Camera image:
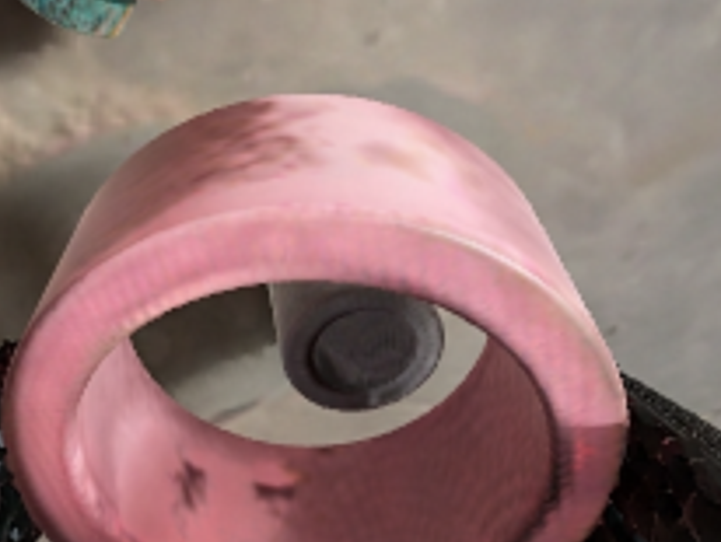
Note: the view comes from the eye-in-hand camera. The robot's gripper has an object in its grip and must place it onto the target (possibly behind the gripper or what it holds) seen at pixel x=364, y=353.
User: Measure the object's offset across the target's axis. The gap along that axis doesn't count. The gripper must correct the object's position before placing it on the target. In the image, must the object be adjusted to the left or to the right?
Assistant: To the right
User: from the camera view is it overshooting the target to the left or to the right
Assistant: to the left
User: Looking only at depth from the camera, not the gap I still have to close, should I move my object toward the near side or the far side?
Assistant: Toward the far side.
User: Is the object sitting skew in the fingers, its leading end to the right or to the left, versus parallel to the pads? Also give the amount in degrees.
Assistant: 0 degrees
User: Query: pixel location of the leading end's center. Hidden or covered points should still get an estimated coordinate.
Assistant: (305, 315)
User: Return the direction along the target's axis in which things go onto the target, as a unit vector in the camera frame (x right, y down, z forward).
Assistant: [-0.09, -0.49, 0.86]
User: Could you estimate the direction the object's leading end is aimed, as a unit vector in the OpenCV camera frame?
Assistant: [0.04, -0.51, 0.86]
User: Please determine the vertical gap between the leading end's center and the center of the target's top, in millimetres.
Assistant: 7.2 mm
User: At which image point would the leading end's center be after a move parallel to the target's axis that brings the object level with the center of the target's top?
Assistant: (298, 287)
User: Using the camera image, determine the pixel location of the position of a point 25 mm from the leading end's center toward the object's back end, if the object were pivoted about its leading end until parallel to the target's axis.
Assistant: (336, 446)
